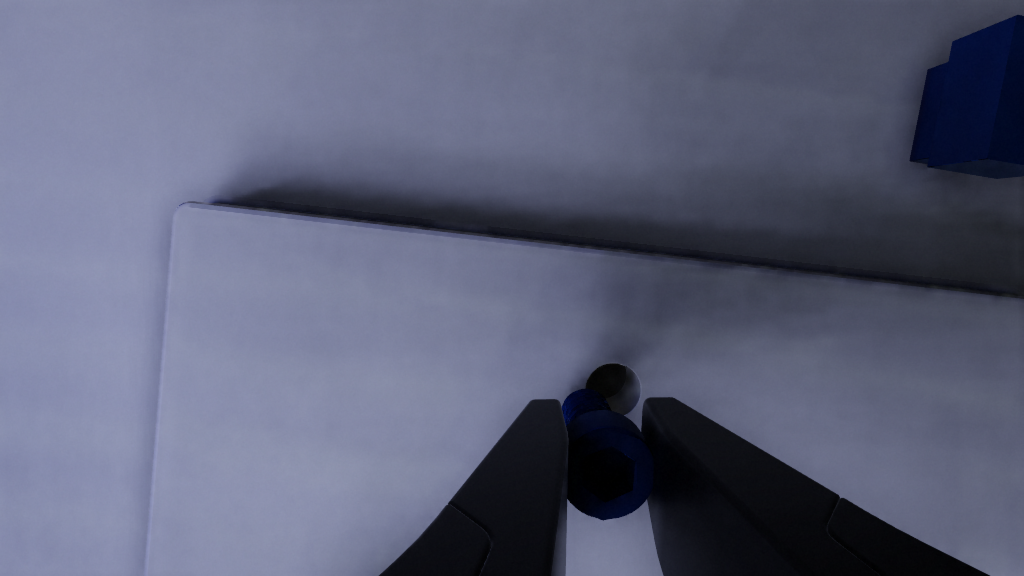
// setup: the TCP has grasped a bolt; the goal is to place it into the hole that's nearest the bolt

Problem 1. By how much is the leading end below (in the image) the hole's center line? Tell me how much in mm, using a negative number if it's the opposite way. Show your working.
Leading end at (584, 411), hole at (613, 390)
Gap along the axis ≈ 0.6 mm
Pushed straight in, it lands at (584, 410)
Its miss has a component of 19.9 px down in the image
Scale that way ≈ 5.92 px/mm
Offset = 19.9 / 5.92 = 3.4 mm
So: +3.4
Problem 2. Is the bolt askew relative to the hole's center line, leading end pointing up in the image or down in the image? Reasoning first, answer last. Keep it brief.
Leading end at (584, 411)
20 mm back along its center line: (600, 452)
If it were straight, that would be at (600, 445)
The difference has a component of 6.3 px down in the image
At about 7.01 px/mm, that's 6.3 / 7.01 = 0.9 mm
Its rear end leans asin(0.9 / 20) = 3° that way, so its leading end points up in the image
So: up
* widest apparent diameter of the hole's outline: 54 px
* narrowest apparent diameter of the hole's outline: 53 px
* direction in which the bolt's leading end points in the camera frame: [-0.01, -0.12, 0.99]
